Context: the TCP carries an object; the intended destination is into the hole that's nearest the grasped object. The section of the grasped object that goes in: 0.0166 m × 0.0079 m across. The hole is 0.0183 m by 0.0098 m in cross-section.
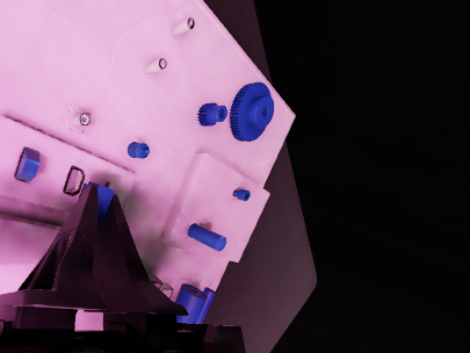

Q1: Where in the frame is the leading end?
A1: [84, 195]
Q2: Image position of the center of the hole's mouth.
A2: [74, 181]
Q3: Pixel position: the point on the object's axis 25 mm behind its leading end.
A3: [100, 203]
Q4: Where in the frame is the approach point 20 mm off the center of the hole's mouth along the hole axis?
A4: [83, 187]
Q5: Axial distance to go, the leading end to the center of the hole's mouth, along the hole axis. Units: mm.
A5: 19.4 mm
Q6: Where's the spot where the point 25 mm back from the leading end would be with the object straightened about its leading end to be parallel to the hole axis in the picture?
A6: [99, 205]
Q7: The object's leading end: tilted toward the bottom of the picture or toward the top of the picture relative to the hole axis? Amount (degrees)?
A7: Down, 3°
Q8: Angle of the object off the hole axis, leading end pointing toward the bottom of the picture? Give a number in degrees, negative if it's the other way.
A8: 3
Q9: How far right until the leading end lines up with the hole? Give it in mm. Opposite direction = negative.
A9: -0.8
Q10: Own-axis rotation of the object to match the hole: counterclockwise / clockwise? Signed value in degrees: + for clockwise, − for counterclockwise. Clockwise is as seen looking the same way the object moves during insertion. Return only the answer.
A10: -3
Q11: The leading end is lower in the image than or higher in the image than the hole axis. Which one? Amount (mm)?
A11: Lower, 6.5 mm
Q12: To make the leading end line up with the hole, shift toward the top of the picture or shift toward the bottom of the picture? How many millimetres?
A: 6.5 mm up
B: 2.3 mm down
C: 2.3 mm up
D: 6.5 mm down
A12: A
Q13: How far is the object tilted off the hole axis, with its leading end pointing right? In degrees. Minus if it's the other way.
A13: -2
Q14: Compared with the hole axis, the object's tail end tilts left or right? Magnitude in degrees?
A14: Right, 2°
